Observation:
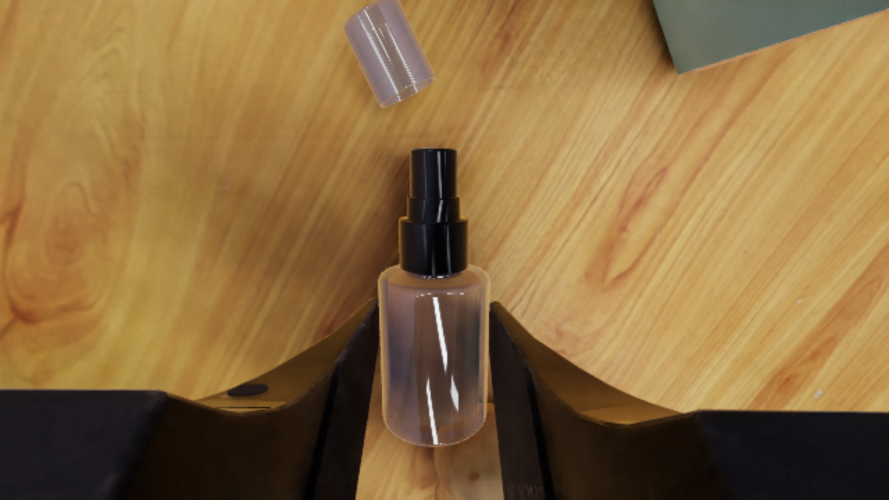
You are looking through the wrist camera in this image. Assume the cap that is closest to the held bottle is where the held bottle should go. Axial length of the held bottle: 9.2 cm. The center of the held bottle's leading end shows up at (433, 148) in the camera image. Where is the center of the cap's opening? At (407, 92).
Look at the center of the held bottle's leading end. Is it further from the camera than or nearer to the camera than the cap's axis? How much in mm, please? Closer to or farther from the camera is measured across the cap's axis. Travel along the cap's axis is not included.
Hard to tell from this view: probably between 8 mm nearer and 4 mm further. A closer look or another angle would help.

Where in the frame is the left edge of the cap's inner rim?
(382, 105)

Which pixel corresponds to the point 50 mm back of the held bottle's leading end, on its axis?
(434, 301)

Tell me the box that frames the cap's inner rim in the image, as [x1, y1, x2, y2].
[382, 78, 433, 106]

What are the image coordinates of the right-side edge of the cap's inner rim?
(433, 79)

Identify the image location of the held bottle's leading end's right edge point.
(457, 148)

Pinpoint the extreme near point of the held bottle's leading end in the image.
(433, 148)

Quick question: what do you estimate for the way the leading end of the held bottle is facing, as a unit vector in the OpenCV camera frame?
[0.00, -0.98, -0.22]

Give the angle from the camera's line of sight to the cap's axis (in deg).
82 deg

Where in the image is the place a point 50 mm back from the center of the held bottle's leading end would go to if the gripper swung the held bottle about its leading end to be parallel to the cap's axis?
(499, 286)

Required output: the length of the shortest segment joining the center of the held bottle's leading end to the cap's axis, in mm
5 mm
